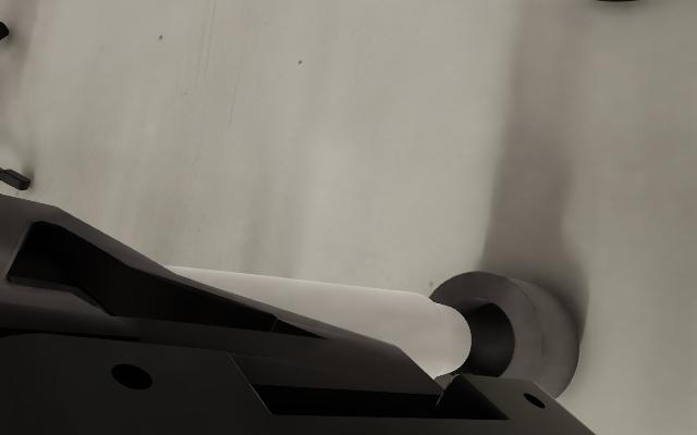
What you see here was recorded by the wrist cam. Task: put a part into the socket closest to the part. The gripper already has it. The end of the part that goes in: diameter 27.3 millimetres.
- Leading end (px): (442, 339)
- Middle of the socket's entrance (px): (474, 341)
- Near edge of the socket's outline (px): (514, 345)
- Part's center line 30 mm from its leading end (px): (396, 339)
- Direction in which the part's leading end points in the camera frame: [0.60, 0.13, 0.79]

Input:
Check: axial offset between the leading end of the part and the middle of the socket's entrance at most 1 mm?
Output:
No
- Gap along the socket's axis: 14 mm
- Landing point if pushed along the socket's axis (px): (460, 340)

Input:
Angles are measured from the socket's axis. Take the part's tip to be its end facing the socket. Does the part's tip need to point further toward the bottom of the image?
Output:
Yes

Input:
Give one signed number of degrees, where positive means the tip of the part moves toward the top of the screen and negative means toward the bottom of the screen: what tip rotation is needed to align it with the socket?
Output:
-3

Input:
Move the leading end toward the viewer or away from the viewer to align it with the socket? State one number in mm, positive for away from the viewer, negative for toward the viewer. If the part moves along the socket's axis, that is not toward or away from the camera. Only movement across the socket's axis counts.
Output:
-6
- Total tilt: 3°
